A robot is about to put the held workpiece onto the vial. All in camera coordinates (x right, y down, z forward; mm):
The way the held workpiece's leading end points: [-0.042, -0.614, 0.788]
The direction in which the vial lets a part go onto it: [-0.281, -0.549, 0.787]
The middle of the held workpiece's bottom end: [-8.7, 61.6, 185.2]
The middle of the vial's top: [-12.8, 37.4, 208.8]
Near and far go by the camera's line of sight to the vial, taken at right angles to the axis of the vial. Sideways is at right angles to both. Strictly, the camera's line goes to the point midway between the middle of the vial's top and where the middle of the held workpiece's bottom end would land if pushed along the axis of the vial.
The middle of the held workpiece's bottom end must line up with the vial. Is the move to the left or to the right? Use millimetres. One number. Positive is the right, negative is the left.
+6.4

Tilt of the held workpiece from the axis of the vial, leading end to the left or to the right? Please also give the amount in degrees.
Right, 14 deg

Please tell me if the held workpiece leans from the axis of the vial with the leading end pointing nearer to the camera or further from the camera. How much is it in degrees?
Nearer, 1 deg

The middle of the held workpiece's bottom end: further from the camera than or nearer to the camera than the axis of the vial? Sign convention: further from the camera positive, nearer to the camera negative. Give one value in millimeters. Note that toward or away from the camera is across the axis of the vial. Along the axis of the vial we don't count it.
+5.3
